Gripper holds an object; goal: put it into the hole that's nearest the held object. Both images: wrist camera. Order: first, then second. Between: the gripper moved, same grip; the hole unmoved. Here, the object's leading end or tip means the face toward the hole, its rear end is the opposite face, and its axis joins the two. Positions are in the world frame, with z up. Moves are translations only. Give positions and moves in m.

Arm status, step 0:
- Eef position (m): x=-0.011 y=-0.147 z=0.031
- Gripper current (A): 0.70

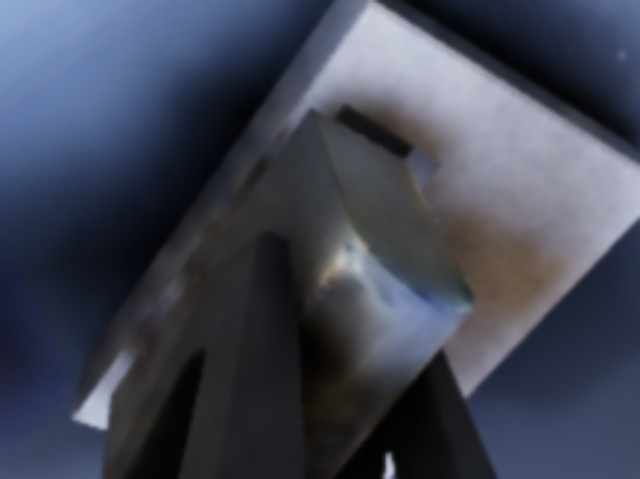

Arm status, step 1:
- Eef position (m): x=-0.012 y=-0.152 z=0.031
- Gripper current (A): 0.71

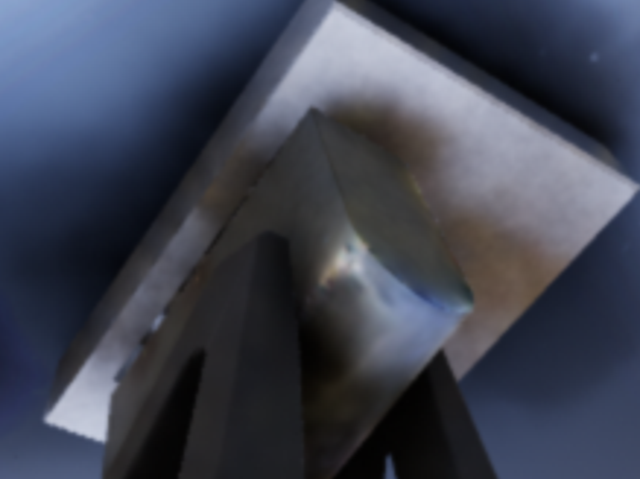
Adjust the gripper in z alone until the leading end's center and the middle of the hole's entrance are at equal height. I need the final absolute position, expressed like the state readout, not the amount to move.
x=-0.012 y=-0.152 z=0.028
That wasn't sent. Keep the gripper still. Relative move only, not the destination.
x=0.000 y=0.000 z=0.000
